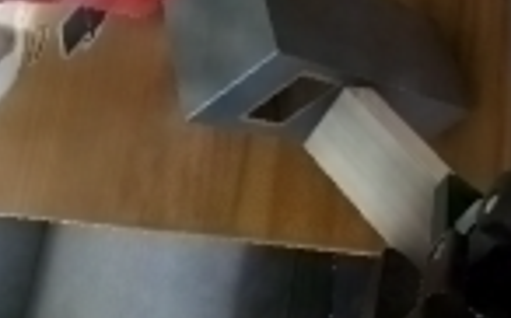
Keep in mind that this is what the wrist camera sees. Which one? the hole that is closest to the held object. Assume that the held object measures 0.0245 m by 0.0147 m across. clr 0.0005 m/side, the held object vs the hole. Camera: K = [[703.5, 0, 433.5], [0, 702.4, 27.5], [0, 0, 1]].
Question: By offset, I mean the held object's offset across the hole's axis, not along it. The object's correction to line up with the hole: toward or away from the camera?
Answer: Toward

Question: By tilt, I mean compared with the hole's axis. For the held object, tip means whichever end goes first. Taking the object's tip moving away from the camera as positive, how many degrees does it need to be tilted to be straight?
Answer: -5°

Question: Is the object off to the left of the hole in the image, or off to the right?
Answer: It's off to the right.

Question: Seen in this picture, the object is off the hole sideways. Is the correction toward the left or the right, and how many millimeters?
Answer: Toward the left, 12 mm

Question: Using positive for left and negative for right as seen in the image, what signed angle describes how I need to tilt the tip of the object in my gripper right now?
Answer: -23°

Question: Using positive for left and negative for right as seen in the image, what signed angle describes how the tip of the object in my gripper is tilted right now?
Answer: 23°

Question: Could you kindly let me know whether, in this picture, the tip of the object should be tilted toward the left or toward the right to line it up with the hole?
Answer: The tip should be tilted toward the right.
